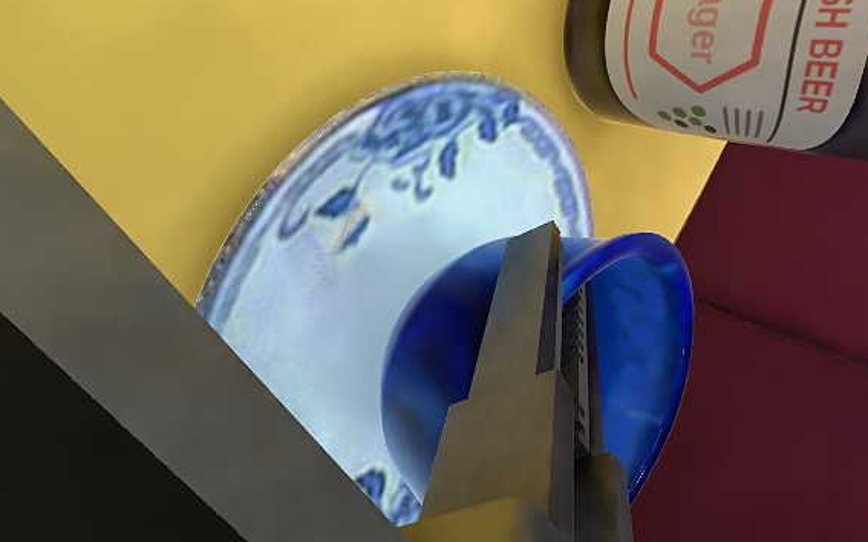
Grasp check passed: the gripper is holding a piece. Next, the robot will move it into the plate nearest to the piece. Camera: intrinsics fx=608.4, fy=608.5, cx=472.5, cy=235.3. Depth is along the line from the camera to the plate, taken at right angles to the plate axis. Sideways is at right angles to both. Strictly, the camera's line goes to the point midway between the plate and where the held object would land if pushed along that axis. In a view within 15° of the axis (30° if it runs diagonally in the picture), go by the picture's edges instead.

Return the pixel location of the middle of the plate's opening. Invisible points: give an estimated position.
(447, 343)
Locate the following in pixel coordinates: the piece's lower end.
(457, 344)
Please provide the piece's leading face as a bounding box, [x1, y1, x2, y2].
[377, 251, 521, 436]
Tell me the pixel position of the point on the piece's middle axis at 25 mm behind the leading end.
(517, 376)
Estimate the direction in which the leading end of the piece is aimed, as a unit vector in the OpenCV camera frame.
[-0.71, -0.26, 0.65]
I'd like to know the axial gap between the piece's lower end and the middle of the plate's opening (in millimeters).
3.0
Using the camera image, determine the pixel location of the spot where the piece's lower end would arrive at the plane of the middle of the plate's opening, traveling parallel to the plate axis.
(450, 341)
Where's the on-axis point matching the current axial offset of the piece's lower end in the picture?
(454, 347)
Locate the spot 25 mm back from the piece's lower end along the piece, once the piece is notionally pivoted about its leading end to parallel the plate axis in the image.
(518, 376)
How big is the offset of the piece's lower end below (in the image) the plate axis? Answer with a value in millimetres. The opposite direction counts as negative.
-1.2
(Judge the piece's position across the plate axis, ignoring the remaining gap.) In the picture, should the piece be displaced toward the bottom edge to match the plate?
Yes
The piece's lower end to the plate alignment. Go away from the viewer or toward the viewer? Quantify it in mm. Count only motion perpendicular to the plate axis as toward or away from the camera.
0.9 mm toward
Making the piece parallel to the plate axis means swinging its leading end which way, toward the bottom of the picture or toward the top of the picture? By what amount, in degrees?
1° down
